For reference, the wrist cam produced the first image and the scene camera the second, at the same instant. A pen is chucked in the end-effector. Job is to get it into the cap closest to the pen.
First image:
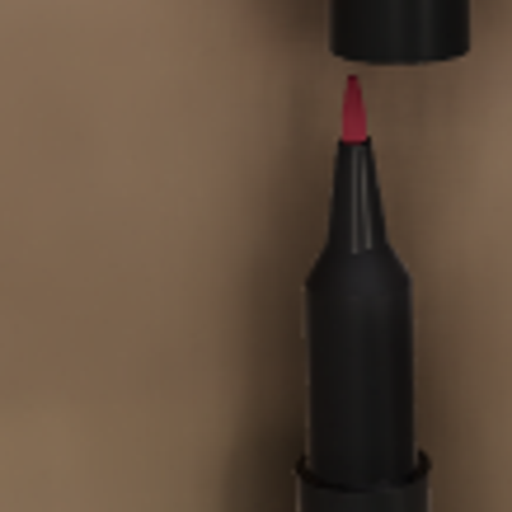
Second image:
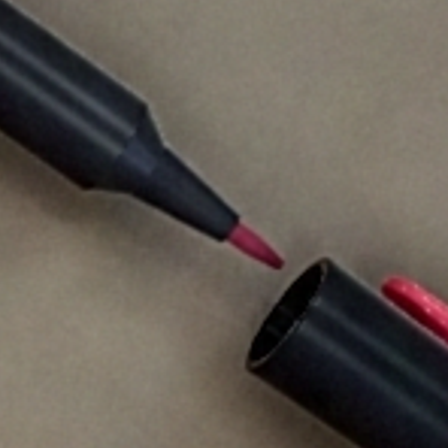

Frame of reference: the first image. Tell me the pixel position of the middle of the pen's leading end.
[352, 74]
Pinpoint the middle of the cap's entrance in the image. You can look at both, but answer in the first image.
[399, 50]
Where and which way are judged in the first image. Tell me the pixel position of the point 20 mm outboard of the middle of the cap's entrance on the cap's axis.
[402, 303]
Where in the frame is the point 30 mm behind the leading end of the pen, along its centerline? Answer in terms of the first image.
[362, 444]
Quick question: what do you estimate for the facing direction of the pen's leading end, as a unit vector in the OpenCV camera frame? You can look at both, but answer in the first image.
[-0.02, -0.97, -0.24]
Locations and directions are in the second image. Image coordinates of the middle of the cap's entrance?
[286, 313]
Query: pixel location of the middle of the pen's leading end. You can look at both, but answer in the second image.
[283, 267]
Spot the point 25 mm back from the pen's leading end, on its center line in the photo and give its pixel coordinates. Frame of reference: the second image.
[21, 79]
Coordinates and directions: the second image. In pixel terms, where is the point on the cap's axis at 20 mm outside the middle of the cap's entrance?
[77, 162]
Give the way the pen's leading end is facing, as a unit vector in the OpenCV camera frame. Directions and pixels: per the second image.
[0.79, 0.57, 0.22]
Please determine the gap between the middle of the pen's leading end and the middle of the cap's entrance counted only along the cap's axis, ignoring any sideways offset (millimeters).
1.8 mm
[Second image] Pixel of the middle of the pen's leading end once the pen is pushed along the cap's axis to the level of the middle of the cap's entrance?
[301, 280]
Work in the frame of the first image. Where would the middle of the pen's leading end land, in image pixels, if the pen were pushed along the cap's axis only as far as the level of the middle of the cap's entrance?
[352, 51]
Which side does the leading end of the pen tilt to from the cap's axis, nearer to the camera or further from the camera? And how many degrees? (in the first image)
0°
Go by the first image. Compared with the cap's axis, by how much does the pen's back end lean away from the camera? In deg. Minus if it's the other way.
0
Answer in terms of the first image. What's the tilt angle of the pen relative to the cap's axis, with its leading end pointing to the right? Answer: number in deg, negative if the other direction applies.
-1
